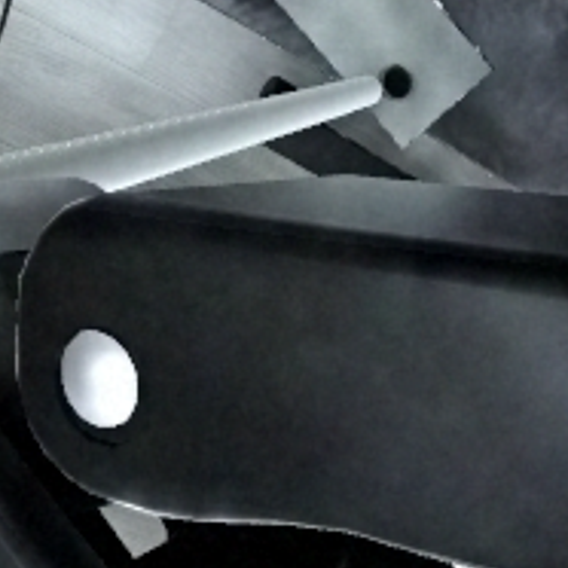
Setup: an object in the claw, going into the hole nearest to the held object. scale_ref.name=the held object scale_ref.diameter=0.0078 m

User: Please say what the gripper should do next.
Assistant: Swing the object's back end 7 degrees right and 2 degrees up in the image, pivoting on its leading end. Shift the object 6.5 mm right and 2.0 mm up in the image. Then push it straight in.
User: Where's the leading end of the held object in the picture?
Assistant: (367, 90)
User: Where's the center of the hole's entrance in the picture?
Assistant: (394, 82)
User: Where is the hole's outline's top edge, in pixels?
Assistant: (394, 64)
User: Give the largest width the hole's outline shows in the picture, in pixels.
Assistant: 36
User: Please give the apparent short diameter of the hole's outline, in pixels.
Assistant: 35
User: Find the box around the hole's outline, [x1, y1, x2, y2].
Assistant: [376, 64, 411, 100]
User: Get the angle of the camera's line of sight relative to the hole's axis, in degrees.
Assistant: 7
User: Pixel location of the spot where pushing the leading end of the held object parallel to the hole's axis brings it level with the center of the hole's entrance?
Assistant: (369, 89)
